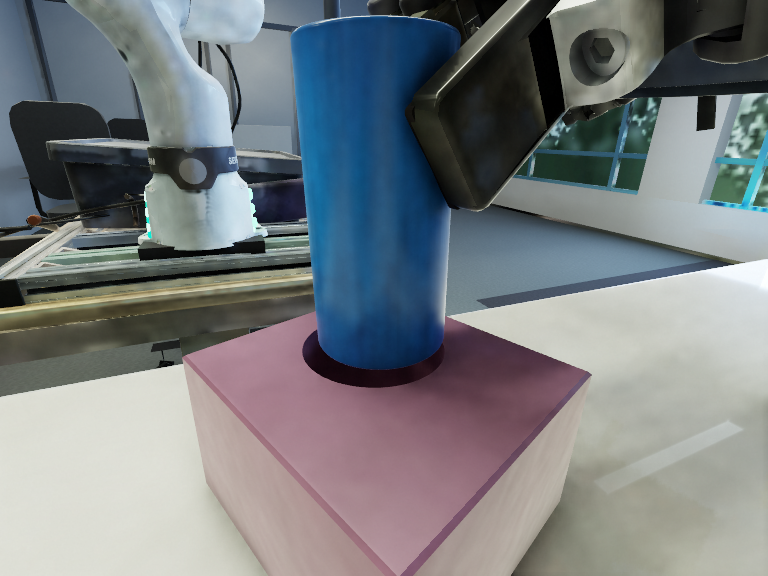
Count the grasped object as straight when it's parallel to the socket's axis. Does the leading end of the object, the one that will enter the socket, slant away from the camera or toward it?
away

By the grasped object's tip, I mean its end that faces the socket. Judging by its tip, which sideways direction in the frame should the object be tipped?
Left

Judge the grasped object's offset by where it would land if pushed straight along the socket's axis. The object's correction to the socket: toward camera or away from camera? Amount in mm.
Toward camera, 1.4 mm.

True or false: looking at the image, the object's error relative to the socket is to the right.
True

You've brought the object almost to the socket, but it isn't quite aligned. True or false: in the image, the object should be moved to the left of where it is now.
True

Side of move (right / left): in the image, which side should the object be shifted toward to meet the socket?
Left
